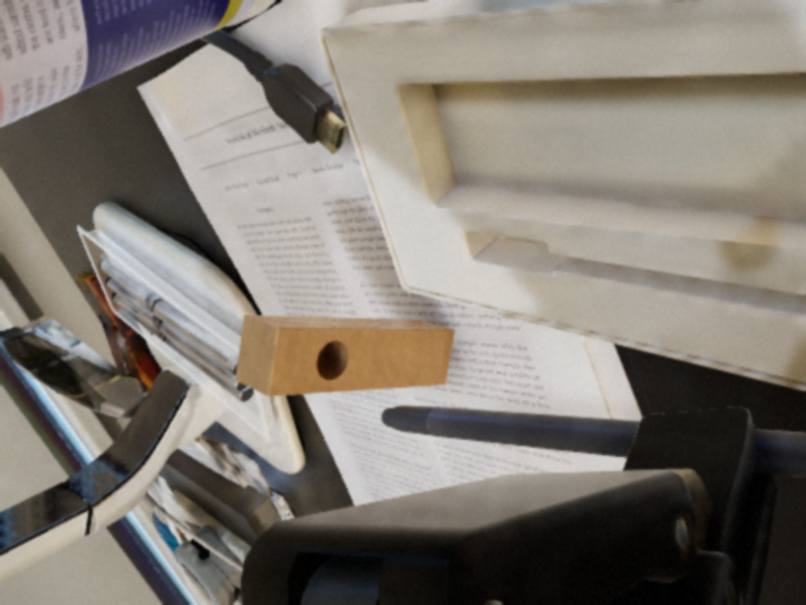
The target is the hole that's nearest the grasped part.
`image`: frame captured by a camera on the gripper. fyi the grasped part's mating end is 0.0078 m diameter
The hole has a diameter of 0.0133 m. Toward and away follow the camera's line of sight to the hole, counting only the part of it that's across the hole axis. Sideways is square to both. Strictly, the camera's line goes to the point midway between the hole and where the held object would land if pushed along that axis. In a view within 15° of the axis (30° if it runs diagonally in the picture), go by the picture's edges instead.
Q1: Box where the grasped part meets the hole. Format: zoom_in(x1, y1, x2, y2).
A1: zoom_in(250, 290, 460, 500)
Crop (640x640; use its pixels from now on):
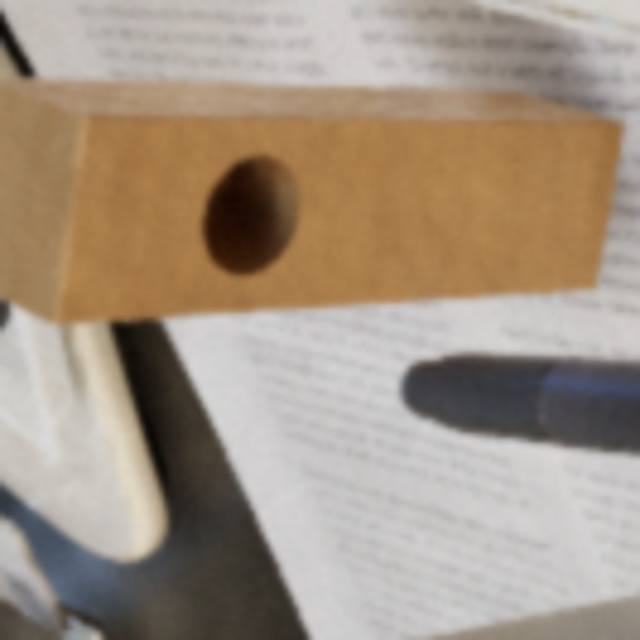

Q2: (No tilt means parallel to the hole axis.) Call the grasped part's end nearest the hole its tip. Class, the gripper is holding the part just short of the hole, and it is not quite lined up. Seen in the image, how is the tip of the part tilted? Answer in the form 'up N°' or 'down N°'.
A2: down 12.3°

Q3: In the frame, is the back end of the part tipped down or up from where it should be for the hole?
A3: up

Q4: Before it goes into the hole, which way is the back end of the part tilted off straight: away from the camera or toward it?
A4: The back end is tilted 6.8° toward the camera.

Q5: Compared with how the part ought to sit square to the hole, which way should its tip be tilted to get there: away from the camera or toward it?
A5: Toward it

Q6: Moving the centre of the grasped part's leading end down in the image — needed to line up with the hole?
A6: No

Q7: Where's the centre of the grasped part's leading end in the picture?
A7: (413, 387)

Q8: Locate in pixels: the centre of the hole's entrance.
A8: (252, 215)

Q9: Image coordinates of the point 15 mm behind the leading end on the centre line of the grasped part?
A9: (519, 397)

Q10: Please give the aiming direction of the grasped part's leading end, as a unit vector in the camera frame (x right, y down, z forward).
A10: [-0.68, 0.05, 0.73]

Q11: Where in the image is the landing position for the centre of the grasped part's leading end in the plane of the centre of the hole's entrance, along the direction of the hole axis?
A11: (226, 305)

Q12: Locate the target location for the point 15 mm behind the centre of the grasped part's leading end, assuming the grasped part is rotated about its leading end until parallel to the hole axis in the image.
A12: (520, 435)
